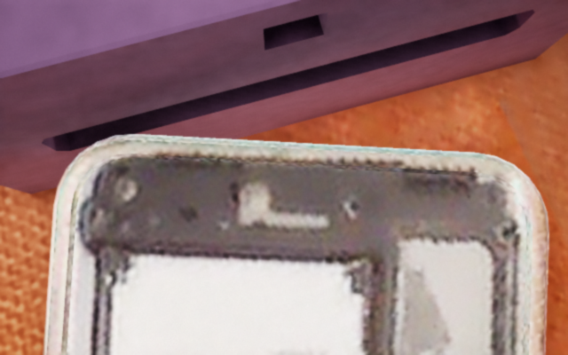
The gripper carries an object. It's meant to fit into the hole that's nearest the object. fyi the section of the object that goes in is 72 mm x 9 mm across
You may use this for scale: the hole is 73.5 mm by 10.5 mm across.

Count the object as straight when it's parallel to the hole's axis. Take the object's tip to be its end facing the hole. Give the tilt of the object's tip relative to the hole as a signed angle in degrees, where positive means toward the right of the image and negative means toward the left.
+19°

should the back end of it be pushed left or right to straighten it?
right

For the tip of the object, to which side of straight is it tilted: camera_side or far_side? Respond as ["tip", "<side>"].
["tip", "camera_side"]

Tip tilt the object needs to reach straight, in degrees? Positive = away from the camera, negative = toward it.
+3°

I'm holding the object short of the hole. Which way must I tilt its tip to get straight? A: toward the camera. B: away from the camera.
B

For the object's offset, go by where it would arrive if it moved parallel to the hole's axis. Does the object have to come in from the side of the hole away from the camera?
Yes

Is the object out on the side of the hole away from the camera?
Yes

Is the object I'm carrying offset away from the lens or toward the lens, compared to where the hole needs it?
It's offset away from the lens.
